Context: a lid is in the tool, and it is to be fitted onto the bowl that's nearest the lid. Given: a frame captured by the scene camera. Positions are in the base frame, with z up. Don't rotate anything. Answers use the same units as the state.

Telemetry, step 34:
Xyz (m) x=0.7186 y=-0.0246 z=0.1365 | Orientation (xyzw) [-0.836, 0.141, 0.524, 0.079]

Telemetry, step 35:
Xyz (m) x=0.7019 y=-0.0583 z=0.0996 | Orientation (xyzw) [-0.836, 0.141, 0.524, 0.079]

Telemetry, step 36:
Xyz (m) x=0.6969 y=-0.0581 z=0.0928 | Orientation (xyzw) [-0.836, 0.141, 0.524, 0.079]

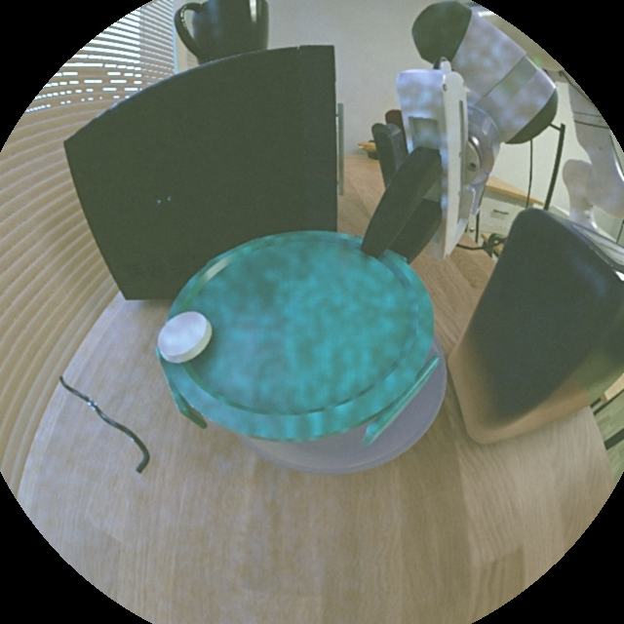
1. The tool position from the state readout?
x=0.6969 y=-0.0581 z=0.0928
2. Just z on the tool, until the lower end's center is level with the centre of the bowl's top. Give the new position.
x=0.6969 y=-0.0581 z=0.0847
